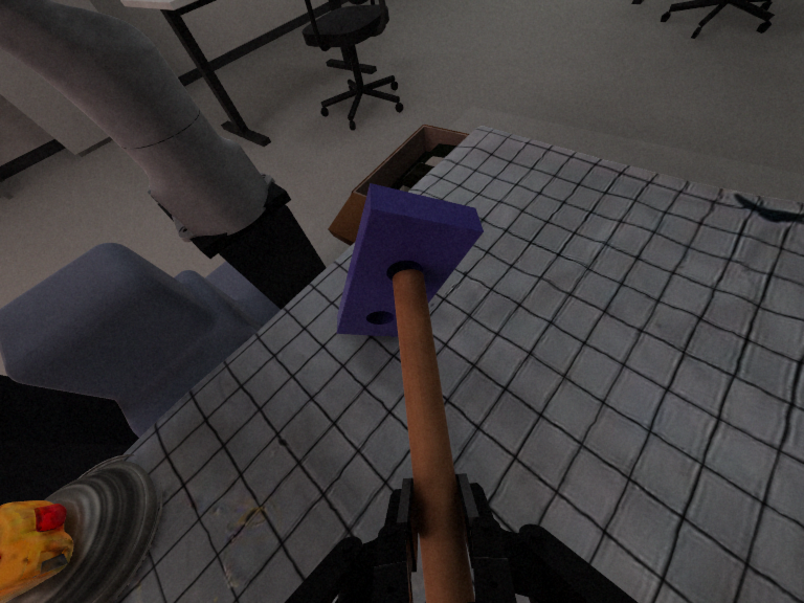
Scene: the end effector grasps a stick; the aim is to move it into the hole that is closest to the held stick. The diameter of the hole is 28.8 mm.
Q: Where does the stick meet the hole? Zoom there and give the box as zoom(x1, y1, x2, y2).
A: zoom(300, 240, 480, 420)
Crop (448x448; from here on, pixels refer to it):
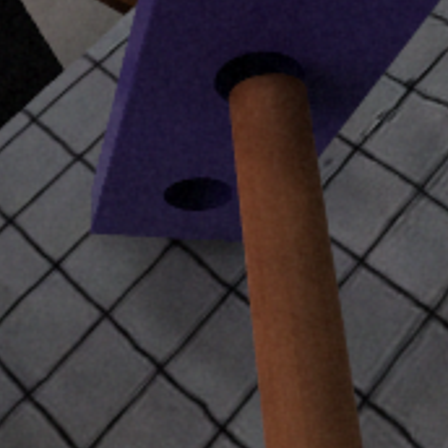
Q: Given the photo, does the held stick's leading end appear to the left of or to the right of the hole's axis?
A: right
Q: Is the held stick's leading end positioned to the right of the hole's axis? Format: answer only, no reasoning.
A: yes
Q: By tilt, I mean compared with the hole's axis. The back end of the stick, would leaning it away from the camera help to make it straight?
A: No
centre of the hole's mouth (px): [259, 81]
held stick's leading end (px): [267, 92]
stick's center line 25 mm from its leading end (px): [276, 165]
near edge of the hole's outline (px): [256, 51]
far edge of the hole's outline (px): [262, 107]
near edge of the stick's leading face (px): [265, 72]
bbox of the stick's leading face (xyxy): [228, 71, 305, 110]
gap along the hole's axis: 0.004 m
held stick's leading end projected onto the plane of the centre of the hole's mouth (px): [266, 80]
